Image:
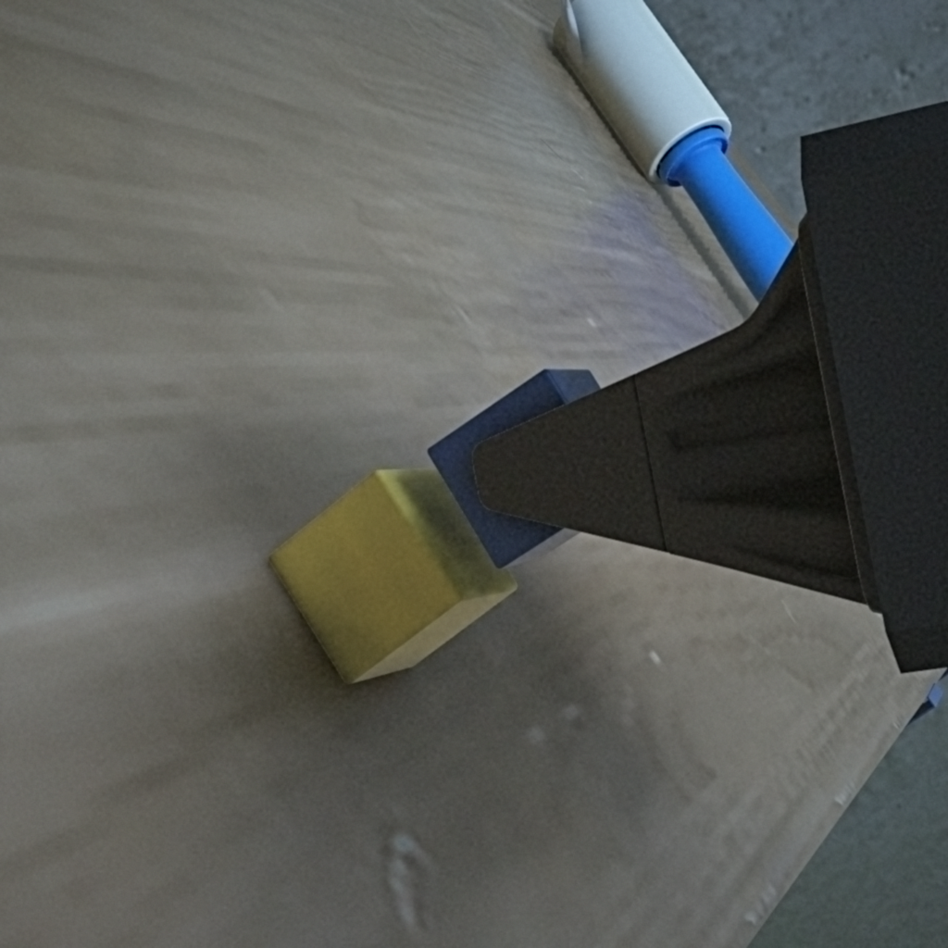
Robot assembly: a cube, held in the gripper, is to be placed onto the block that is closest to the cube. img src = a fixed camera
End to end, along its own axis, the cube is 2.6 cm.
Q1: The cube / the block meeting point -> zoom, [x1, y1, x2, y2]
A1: [310, 370, 610, 670]
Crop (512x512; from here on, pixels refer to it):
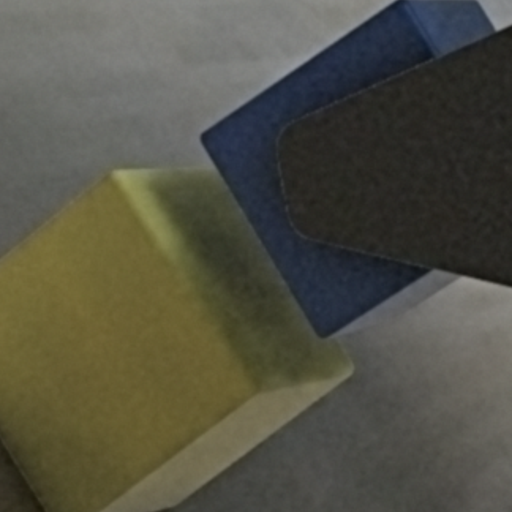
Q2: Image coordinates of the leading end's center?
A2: (299, 230)
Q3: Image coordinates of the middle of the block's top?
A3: (240, 270)
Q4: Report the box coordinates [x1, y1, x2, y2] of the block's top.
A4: [112, 162, 361, 390]
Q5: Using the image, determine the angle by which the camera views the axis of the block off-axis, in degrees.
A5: 69.4
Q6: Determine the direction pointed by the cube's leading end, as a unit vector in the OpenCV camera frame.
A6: [-0.79, 0.53, 0.32]
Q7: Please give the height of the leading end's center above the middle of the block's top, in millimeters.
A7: 7.6
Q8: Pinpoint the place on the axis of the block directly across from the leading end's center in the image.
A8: (295, 228)
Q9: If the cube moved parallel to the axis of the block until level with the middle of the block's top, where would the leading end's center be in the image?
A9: (245, 272)
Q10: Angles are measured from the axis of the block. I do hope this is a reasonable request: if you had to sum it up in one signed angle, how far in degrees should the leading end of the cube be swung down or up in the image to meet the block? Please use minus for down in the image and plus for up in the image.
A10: -4.0°
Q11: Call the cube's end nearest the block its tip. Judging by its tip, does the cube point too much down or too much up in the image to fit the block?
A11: up
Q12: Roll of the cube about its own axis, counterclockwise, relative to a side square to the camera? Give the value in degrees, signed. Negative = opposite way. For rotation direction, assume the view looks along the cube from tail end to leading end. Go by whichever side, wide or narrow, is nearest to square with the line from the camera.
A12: -7.5
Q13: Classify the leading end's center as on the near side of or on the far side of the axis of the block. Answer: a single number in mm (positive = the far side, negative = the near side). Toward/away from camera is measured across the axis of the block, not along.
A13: 0.7
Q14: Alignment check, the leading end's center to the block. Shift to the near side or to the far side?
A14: Near side
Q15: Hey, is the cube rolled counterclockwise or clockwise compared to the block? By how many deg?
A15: 3.3° counterclockwise
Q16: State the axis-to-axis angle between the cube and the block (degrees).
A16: 4.0
